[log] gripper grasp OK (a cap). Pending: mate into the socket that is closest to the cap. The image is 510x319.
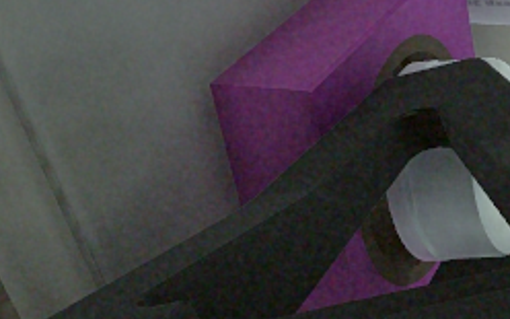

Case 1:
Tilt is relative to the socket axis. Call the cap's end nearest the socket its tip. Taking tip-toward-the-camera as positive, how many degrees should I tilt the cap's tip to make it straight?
-2 degrees

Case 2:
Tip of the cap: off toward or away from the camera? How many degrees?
Toward, 2°

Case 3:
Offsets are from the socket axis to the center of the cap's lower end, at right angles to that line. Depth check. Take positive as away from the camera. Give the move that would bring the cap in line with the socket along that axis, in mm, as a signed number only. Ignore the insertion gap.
+2.1

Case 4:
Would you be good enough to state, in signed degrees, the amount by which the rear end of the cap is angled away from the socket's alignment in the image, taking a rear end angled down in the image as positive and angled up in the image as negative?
-8°

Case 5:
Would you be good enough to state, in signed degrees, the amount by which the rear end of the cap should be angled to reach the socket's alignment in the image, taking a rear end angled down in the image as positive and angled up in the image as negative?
+8°
